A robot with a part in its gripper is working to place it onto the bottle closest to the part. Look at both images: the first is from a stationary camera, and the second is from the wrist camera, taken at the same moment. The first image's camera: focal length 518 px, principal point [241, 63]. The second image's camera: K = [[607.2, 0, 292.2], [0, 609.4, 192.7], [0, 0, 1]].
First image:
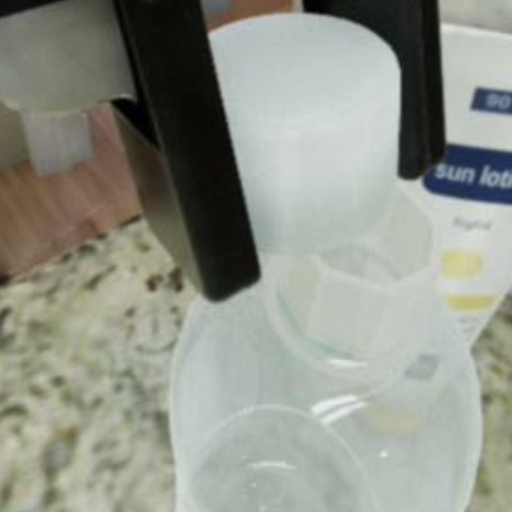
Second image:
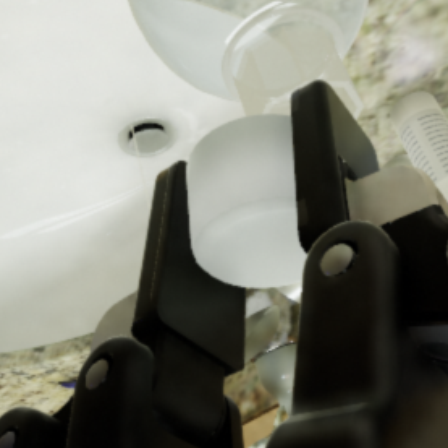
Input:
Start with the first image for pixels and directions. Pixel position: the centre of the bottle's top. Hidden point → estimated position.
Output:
[365, 222]
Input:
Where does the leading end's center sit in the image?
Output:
[290, 173]
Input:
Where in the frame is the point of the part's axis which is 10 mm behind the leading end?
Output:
[286, 115]
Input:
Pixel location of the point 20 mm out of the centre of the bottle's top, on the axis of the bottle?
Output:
[394, 120]
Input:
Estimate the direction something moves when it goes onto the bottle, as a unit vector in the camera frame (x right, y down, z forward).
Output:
[-0.05, 0.83, 0.55]
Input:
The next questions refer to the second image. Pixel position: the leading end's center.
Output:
[262, 167]
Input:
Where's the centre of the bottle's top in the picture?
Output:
[309, 121]
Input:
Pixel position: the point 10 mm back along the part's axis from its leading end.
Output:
[268, 209]
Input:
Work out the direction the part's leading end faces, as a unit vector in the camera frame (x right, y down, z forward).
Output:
[-0.14, -0.78, 0.61]
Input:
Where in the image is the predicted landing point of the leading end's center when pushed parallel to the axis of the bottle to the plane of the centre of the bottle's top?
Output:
[251, 132]
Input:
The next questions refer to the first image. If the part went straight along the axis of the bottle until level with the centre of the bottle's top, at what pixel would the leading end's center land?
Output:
[284, 215]
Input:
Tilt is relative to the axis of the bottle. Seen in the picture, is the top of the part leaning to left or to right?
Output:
left
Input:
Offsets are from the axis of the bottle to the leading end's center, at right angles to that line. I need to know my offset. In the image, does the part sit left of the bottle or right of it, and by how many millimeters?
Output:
Left of it, 12.0 mm
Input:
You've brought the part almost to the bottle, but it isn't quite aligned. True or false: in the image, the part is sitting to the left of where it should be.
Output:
True
